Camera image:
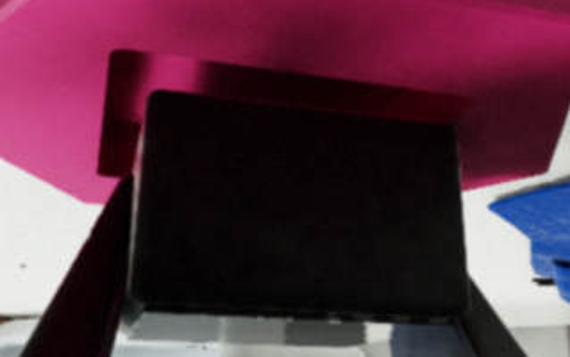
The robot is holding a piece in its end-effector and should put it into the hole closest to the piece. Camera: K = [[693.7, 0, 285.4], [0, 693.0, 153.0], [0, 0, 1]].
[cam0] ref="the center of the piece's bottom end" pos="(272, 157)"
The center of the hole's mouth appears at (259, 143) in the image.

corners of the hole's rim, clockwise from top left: (110, 46), (481, 98), (346, 199), (96, 176)
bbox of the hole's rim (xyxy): [96, 46, 481, 199]
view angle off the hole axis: 69°
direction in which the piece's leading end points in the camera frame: [0.01, -0.94, 0.34]

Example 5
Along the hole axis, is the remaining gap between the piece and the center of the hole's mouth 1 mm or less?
yes
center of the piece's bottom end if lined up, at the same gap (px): (259, 146)
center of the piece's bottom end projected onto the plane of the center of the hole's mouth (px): (272, 154)

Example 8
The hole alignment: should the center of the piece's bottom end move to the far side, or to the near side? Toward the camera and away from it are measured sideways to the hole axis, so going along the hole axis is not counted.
near side

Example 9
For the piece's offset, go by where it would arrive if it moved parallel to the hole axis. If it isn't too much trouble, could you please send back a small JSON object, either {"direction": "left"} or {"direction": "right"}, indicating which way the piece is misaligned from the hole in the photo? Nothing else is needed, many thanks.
{"direction": "right"}

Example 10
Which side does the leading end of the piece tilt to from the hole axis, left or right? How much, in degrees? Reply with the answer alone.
0°

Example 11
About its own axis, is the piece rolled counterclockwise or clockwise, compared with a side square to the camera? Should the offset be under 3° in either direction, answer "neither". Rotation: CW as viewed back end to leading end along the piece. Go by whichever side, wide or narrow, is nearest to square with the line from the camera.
clockwise

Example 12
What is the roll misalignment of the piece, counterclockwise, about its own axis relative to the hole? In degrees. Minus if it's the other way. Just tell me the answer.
1

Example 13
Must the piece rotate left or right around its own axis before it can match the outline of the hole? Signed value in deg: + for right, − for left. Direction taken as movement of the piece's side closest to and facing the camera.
1
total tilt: 0°
